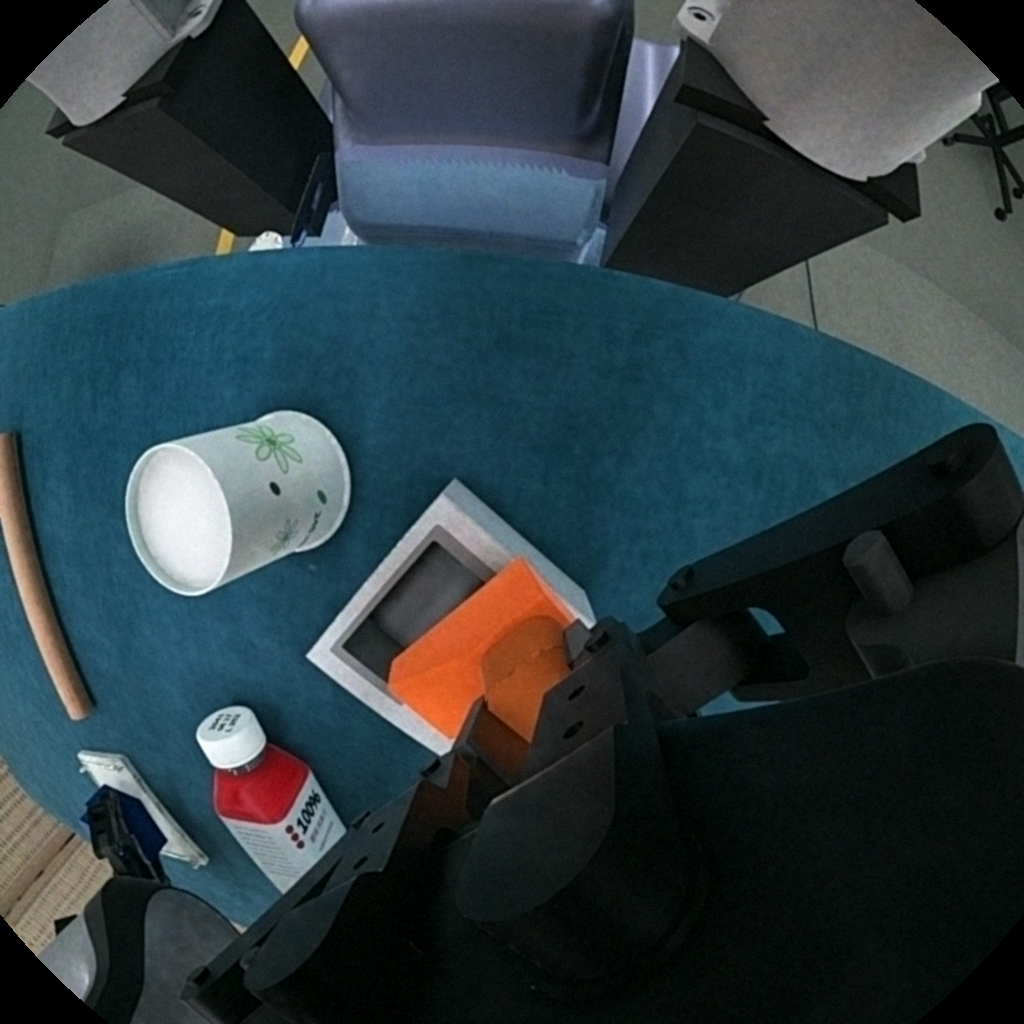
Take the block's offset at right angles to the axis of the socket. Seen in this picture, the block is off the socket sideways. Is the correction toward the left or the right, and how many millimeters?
Toward the left, 26 mm

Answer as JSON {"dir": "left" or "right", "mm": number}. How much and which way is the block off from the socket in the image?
{"dir": "right", "mm": 26}

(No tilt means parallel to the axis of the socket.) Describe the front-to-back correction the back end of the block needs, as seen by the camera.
Leaning away from the camera

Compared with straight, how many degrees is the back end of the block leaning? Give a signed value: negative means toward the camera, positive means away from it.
-4°

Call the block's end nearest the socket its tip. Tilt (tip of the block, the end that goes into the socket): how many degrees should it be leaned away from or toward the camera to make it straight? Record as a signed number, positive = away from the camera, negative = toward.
-4°

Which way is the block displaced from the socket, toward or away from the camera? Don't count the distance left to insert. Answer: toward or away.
toward

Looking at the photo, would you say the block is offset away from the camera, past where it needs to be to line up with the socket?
No

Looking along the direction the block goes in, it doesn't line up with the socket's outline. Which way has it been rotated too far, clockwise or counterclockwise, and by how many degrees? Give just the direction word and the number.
clockwise 8

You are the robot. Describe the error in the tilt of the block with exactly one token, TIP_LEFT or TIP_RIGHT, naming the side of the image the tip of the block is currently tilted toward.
TIP_LEFT
